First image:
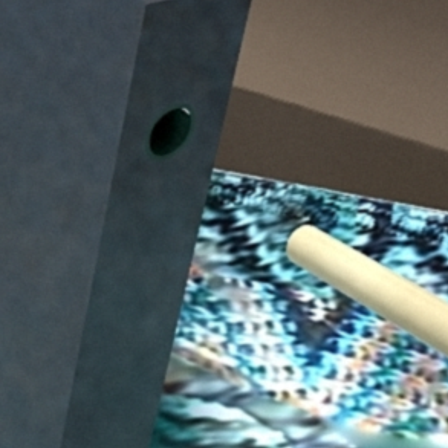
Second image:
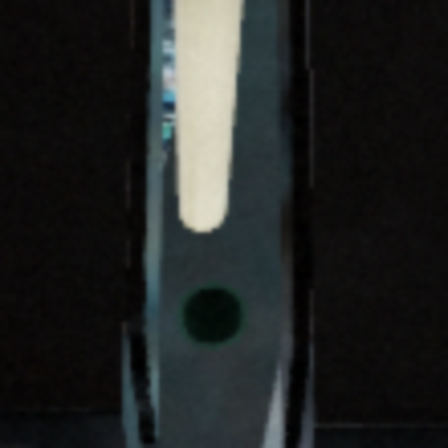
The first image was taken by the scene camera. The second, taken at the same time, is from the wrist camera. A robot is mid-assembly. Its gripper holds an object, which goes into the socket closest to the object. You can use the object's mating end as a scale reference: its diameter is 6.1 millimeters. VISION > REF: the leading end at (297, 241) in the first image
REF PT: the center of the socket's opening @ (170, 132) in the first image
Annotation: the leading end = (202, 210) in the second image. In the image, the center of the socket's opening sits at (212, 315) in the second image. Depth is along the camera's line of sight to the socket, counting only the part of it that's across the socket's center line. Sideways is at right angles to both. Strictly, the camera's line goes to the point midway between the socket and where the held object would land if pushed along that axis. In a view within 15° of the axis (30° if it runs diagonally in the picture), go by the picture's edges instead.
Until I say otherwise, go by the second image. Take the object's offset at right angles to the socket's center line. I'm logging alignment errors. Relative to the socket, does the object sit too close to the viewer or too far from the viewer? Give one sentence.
It sits too far from the viewer.

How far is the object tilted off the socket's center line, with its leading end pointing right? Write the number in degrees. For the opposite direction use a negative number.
-2

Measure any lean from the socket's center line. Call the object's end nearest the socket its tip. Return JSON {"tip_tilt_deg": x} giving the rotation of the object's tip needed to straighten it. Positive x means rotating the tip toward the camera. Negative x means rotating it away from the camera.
{"tip_tilt_deg": 12}

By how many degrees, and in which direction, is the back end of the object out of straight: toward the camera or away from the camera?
12°, toward the camera
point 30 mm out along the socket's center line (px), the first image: (300, 231)
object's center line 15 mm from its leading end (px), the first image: (366, 281)
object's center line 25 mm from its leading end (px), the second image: (203, 159)
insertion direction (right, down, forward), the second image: [-0.02, 0.51, 0.86]
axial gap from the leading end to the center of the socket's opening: 29.7 mm
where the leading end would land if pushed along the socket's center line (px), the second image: (212, 301)
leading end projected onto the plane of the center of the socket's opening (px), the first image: (170, 142)

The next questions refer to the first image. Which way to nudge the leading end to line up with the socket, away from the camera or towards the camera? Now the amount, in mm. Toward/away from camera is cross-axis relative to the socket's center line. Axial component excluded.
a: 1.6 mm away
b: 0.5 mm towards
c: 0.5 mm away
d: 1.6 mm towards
d

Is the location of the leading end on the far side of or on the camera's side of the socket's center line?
far side
